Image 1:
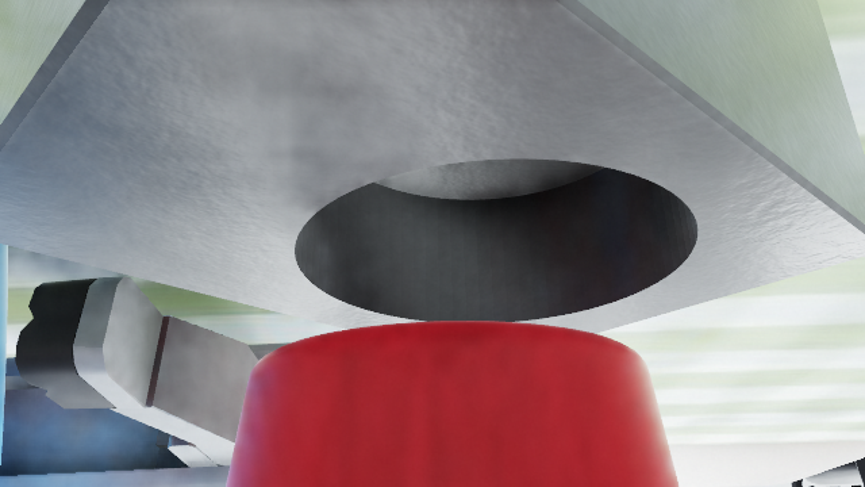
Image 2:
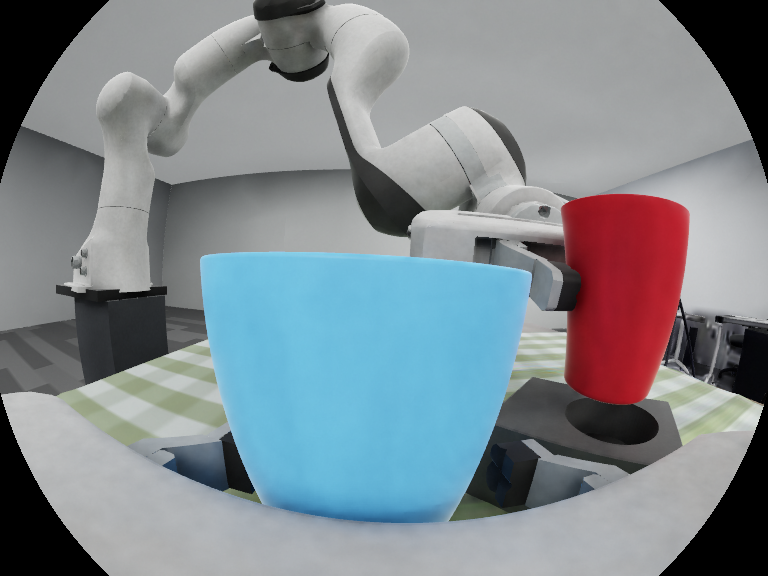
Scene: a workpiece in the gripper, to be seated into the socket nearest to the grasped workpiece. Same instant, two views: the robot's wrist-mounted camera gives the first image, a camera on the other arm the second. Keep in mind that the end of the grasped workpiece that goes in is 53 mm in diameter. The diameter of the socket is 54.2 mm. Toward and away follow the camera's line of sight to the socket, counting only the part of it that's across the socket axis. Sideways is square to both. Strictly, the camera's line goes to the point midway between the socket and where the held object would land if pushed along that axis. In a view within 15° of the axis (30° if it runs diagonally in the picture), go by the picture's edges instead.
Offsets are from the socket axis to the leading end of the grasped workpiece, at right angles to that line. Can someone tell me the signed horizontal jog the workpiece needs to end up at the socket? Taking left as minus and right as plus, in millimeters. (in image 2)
+8 mm
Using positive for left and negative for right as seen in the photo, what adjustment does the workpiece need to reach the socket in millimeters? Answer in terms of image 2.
-8 mm
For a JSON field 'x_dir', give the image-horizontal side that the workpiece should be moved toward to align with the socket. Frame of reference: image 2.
right
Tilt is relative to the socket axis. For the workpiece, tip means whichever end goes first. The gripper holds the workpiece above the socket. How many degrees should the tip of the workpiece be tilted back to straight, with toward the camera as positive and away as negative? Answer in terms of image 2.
+2°
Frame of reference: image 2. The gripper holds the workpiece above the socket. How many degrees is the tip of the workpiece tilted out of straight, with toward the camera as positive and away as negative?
-2°
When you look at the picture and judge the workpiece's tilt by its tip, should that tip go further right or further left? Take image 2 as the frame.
The tip should go further right.
